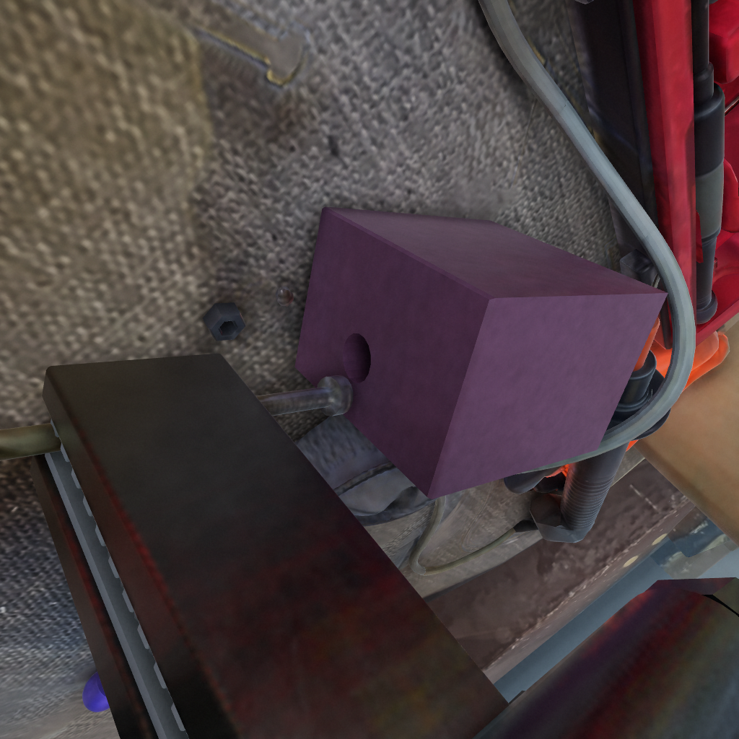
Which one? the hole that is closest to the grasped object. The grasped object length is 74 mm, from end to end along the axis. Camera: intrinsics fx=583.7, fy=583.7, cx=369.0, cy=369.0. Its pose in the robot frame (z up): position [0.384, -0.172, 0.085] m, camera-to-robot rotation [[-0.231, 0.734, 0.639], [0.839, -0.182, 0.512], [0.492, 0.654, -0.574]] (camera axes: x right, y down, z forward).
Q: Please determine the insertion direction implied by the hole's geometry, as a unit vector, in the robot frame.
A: [0.12, 0.99, 0.00]

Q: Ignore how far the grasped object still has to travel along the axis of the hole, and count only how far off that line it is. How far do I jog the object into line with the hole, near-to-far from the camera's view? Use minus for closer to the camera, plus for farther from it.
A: -4.5 mm

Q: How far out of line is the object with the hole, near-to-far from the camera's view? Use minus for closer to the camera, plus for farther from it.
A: +4.5 mm

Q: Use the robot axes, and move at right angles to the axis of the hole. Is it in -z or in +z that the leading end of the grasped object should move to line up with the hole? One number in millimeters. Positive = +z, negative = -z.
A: -1.2

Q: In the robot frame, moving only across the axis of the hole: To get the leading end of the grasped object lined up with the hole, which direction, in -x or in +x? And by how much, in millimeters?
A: 7.4 mm -x

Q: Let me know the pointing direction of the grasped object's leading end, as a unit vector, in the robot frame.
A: [0.22, 0.97, -0.10]

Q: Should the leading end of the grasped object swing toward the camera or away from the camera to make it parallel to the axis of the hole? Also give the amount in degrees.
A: 8 degrees toward

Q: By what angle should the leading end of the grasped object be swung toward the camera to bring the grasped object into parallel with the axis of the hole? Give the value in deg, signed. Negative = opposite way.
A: 8
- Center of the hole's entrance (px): (356, 358)
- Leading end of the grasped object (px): (343, 394)
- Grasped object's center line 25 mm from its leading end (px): (221, 412)
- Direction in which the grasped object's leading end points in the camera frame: [0.71, -0.08, 0.70]
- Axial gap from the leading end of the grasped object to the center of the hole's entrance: 0.6 mm
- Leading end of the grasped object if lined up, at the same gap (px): (353, 358)
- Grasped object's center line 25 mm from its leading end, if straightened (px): (211, 412)
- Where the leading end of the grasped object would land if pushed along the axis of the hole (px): (346, 393)
